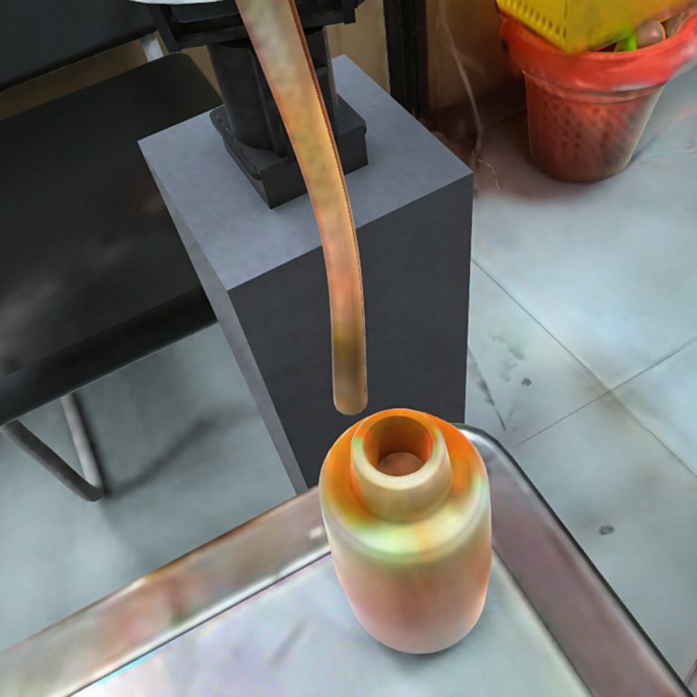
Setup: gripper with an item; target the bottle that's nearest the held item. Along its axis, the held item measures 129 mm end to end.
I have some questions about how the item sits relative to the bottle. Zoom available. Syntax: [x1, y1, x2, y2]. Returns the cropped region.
[230, 290, 500, 560]
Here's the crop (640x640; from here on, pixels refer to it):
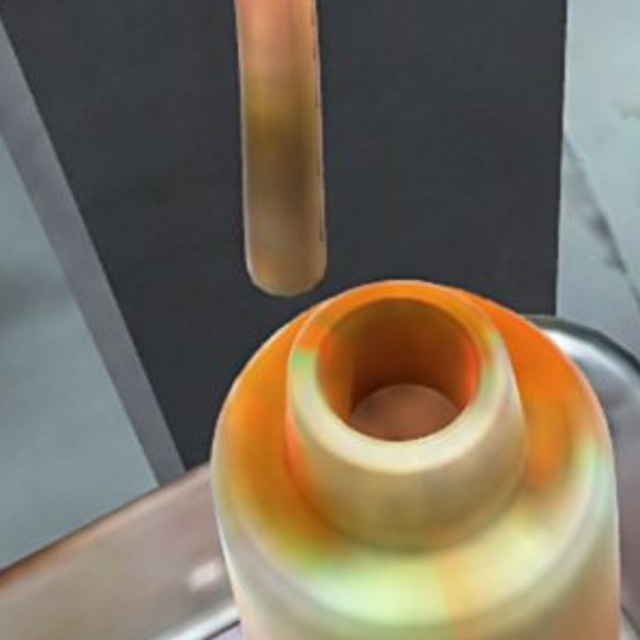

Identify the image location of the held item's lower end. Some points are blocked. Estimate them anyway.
[288, 269]

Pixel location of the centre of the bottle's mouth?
[397, 369]

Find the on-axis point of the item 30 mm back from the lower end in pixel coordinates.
[239, 31]

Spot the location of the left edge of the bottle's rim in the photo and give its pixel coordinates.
[318, 383]

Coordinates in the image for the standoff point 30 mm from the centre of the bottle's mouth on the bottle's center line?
[373, 189]

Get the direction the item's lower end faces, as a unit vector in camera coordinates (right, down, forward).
[0.12, 0.64, 0.76]

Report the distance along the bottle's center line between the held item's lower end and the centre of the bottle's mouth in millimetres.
13.3 mm

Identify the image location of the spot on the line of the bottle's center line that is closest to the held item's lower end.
[387, 297]

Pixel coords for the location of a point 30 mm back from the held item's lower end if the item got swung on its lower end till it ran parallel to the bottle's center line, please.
[239, 56]

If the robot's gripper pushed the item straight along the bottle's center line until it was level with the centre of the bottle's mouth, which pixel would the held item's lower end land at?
[304, 342]

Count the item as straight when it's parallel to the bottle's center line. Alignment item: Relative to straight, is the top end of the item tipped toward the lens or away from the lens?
The top end is tipped 5° away from the lens.

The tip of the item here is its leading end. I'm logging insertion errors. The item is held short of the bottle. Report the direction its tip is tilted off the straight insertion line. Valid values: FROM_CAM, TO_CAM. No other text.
TO_CAM

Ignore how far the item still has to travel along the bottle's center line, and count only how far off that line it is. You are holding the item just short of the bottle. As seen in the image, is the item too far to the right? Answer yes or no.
No

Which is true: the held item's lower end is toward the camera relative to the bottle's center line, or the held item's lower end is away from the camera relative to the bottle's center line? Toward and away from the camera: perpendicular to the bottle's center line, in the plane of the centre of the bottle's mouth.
Away

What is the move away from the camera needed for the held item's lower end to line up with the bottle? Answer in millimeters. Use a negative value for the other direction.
-4.5
